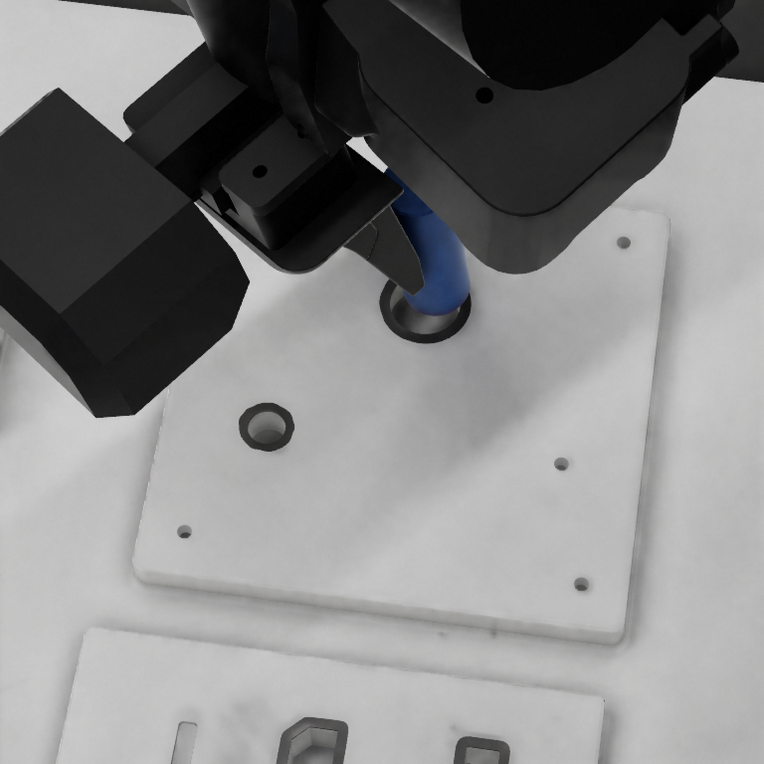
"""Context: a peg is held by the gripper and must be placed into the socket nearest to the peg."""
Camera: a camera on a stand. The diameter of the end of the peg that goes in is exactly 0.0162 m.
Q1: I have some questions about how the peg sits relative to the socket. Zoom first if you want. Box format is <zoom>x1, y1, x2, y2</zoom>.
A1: <zoom>300, 130, 590, 420</zoom>
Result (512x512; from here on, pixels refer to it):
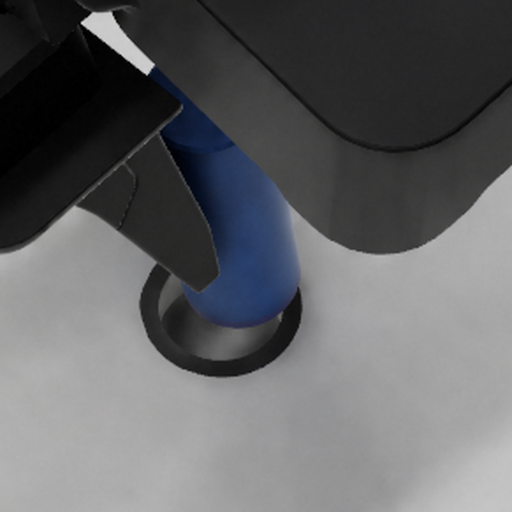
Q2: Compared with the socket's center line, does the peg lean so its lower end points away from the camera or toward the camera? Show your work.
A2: If it were straight, the peg would be seen about 30° from end-on
It's seen about 27° from end-on
Its rear end leans 30 - 27 = 3° toward the camera, so its lower end points away from the camera
So: Away
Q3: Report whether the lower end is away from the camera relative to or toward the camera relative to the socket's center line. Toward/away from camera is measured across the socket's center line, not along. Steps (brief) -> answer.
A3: Lower end at (241,276), socket at (220,305)
Gap along the axis ≈ 2.1 mm
Pushed straight in, it lands at (241,284)
Its miss has a component of 22.1 px away from the camera
Scale that way ≈ 6.45 px/mm
Offset = 22.1 / 6.45 = 3.4 mm
So: Away
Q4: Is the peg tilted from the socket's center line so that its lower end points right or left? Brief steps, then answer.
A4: Lower end at (241,276)
30 mm back along its center line: (217,172)
If it were straight, that would be at (243,158)
The difference has a component of 25.5 px left
At about 7.81 px/mm, that's 25.5 / 7.81 = 3.3 mm
Its rear end leans asin(3.3 / 30) = 6° that way, so its lower end points right
So: Right
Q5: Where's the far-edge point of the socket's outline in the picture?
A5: (221,251)
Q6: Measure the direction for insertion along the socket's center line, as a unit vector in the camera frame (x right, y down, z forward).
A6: [0.01, 0.47, 0.88]
